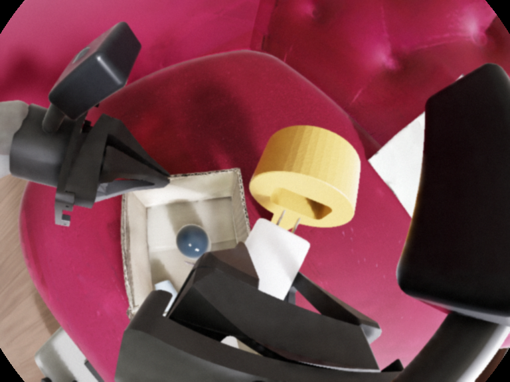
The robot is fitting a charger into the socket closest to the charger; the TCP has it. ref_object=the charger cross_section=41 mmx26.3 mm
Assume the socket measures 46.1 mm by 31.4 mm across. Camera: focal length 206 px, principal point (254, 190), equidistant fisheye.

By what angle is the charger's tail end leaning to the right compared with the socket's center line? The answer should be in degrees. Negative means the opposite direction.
-7

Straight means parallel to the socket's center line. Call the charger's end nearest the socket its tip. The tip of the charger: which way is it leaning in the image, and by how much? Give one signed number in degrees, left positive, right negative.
-7°

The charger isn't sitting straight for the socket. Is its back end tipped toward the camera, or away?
Away

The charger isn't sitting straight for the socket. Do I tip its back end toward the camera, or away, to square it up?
Toward

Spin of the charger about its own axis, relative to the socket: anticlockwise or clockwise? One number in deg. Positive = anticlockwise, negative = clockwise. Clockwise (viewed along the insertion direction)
0

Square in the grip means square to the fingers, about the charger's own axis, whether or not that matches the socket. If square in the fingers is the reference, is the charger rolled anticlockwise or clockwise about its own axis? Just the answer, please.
Anticlockwise
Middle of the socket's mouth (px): (299, 205)
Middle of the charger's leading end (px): (291, 214)
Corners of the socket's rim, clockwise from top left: (276, 185), (335, 209), (318, 221), (268, 201)
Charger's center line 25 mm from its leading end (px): (276, 244)
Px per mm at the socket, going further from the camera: 0.5
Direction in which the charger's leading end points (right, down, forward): [0.47, -0.82, 0.34]
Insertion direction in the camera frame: [0.36, -0.84, 0.41]
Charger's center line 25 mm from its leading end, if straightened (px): (281, 245)
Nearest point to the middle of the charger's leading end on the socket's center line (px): (296, 216)
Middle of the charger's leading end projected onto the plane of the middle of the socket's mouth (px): (295, 203)
